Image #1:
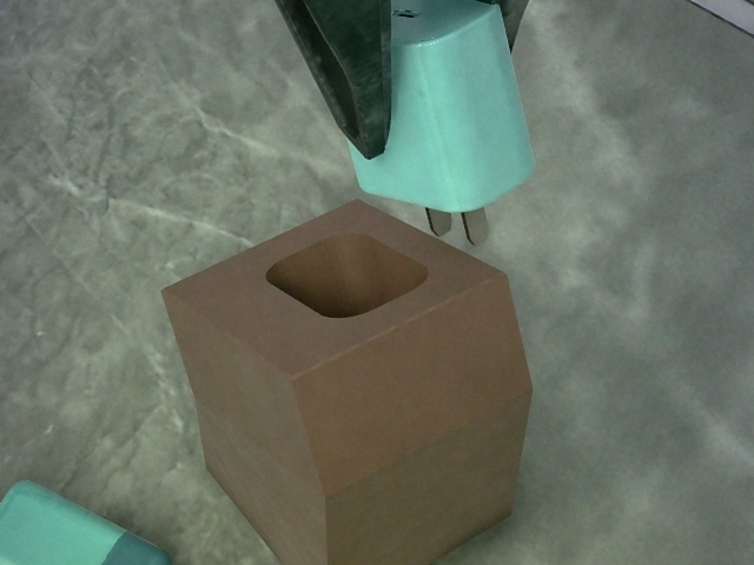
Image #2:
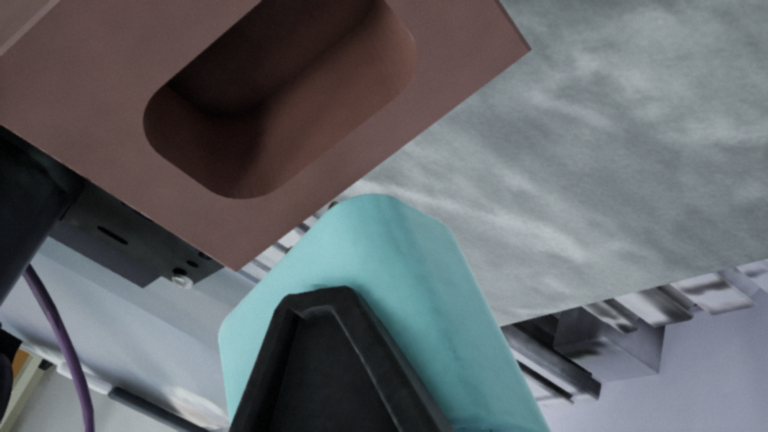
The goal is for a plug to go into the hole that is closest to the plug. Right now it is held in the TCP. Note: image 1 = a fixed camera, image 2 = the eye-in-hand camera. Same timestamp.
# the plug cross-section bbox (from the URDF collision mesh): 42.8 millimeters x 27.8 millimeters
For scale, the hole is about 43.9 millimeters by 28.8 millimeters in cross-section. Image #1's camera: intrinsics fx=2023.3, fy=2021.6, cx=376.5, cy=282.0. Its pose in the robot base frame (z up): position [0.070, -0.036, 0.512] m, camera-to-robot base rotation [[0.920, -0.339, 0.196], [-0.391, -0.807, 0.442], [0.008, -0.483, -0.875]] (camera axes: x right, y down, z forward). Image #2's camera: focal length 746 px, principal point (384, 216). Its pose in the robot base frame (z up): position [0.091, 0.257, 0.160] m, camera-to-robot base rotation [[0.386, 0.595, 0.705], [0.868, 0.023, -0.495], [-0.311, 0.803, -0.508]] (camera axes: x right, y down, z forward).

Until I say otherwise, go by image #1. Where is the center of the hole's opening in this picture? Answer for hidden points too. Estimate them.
(345, 274)
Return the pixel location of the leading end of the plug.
(461, 238)
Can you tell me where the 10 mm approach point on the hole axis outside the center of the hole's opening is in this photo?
(335, 237)
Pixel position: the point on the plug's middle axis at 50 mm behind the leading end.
(414, 45)
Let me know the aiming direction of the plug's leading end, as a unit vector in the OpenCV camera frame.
[0.24, 0.87, 0.44]
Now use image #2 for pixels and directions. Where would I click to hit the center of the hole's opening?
(283, 93)
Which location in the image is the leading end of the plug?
(317, 228)
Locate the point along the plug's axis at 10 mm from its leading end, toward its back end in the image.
(328, 266)
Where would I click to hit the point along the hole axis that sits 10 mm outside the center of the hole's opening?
(294, 129)
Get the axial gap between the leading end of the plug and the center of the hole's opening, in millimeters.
2.5 mm
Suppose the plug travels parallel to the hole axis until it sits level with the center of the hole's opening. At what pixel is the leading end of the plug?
(314, 219)
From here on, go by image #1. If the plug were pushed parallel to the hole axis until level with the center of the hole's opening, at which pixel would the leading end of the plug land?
(464, 247)
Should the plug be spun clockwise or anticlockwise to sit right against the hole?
clockwise
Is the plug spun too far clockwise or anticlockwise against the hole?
anticlockwise
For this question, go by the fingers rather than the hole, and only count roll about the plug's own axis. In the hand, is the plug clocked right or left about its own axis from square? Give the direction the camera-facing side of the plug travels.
right
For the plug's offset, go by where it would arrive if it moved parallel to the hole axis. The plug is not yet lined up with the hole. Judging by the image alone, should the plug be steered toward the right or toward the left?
Toward the left
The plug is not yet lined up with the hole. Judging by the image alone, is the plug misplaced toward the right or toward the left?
Toward the right
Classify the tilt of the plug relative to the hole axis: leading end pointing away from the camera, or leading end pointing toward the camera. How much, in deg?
0 degrees
